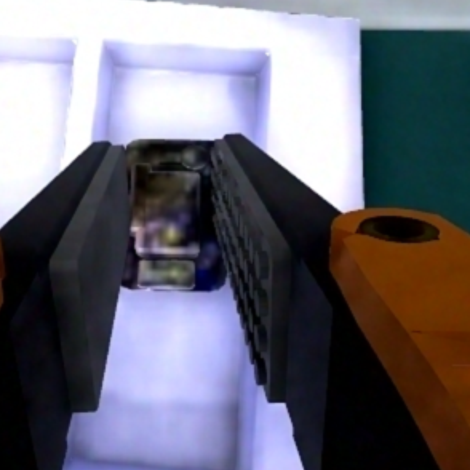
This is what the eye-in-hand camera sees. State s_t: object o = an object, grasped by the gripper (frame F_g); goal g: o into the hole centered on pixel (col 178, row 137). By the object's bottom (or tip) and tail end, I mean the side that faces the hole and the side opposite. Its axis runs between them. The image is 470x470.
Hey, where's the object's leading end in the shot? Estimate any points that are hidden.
(173, 212)
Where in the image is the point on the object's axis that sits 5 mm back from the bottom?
(172, 205)
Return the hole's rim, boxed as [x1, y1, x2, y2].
[79, 37, 272, 246]
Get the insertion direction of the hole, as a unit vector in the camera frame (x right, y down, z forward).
[0.02, 0.18, 0.98]
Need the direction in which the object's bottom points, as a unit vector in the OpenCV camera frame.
[0.03, 0.33, 0.94]
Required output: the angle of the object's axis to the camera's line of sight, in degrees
21°
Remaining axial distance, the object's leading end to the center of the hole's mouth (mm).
5 mm
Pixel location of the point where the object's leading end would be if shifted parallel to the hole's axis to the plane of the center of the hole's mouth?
(173, 216)
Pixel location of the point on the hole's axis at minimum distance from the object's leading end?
(179, 129)
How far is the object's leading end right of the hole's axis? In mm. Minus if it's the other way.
-2
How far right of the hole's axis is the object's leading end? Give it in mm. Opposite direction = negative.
-2
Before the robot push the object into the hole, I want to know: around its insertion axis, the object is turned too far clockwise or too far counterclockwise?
Too far counterclockwise
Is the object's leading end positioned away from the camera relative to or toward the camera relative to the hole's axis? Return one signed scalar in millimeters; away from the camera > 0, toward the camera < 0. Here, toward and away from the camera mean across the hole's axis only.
-22
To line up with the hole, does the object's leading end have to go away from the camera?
Yes
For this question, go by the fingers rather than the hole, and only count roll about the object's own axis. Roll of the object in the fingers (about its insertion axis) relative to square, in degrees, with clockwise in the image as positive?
5°
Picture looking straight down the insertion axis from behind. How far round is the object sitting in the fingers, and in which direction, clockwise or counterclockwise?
5° clockwise
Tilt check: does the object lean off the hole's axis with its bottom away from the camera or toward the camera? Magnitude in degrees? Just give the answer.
Toward, 9°
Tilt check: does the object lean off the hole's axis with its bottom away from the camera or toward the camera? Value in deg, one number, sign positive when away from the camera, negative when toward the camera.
-9
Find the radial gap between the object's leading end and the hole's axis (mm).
22 mm
